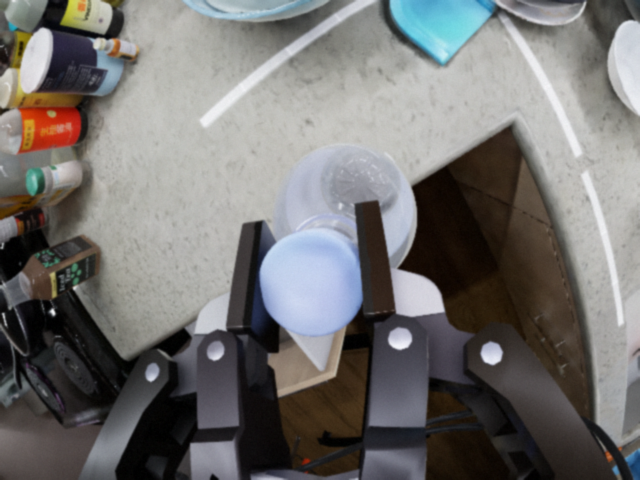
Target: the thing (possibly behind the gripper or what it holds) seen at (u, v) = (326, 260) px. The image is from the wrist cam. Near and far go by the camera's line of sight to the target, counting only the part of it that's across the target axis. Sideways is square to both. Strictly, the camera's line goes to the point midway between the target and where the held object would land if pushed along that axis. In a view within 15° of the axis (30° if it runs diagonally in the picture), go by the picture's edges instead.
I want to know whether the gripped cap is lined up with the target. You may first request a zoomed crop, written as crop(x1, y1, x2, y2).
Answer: crop(230, 200, 410, 380)
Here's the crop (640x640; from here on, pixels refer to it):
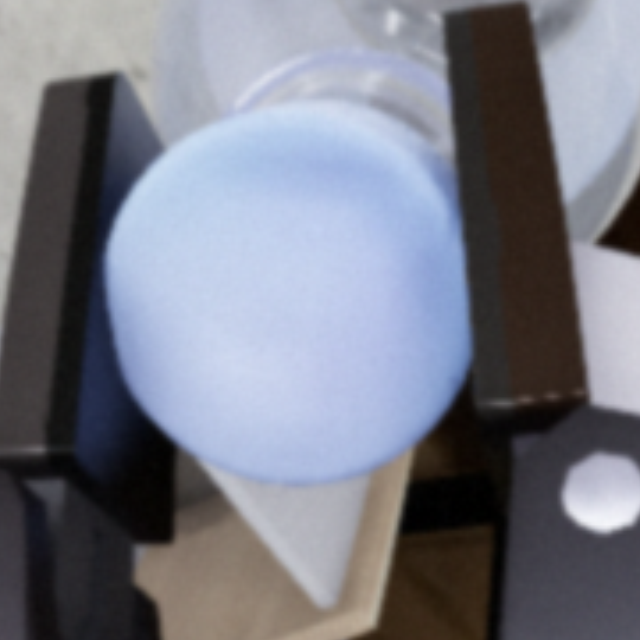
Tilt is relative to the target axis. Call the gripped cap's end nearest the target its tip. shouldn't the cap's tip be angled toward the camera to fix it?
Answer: yes
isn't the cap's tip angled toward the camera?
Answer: no
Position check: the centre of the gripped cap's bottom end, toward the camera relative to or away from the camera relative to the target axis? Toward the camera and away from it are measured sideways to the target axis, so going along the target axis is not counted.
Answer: Away
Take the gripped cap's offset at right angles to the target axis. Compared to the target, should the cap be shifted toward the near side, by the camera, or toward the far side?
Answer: Toward the near side, 2.9 mm.
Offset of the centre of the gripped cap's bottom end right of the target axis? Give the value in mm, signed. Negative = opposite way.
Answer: -0.2
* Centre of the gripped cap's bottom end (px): [318, 264]
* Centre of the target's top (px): [342, 214]
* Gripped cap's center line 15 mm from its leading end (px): [288, 296]
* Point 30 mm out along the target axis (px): [274, 365]
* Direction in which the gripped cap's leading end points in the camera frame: [0.15, -0.06, 0.99]
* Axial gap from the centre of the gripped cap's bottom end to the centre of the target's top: 6.0 mm
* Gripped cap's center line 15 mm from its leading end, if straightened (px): [284, 338]
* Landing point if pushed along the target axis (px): [330, 239]
